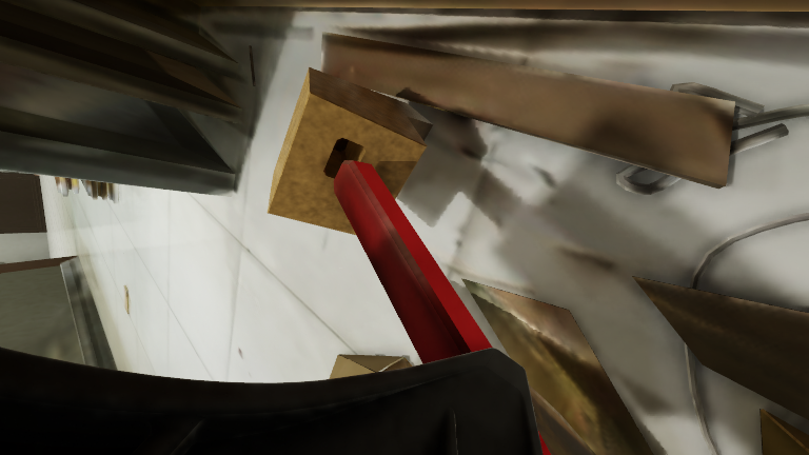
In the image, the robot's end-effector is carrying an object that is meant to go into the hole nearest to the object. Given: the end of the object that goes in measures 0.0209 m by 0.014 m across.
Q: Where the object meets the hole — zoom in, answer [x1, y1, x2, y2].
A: [240, 120, 440, 320]
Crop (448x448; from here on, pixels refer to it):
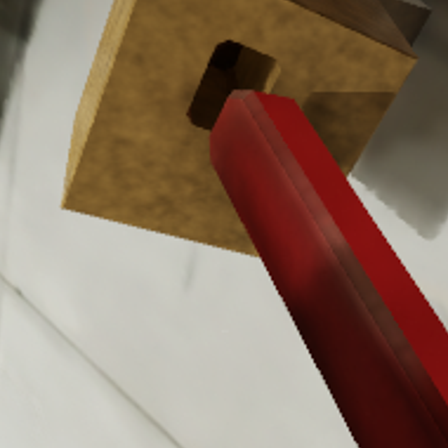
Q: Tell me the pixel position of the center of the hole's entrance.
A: [233, 92]
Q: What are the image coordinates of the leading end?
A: [243, 115]
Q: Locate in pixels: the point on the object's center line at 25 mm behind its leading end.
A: [288, 195]
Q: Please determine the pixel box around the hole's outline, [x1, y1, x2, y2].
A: [183, 35, 284, 142]
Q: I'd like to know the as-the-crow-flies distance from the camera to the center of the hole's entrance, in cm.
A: 15.5 cm
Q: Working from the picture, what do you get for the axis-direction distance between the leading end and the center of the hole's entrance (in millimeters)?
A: 5.8
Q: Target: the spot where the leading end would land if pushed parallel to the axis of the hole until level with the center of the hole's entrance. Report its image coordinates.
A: [240, 103]
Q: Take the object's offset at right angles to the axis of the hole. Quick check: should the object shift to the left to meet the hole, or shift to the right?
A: It should shift to the left.
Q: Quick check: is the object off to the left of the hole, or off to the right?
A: It's off to the right.
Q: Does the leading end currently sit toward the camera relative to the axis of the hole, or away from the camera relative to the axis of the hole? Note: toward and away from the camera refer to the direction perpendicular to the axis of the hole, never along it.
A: away
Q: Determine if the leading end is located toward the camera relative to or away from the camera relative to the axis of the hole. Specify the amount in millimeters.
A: 2.9 mm away
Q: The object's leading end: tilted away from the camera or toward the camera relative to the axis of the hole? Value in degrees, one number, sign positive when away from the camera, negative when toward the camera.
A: -14
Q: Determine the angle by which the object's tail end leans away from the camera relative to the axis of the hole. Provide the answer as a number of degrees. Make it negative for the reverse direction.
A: 14
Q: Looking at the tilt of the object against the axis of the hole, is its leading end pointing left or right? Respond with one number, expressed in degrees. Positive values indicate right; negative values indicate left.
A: -13
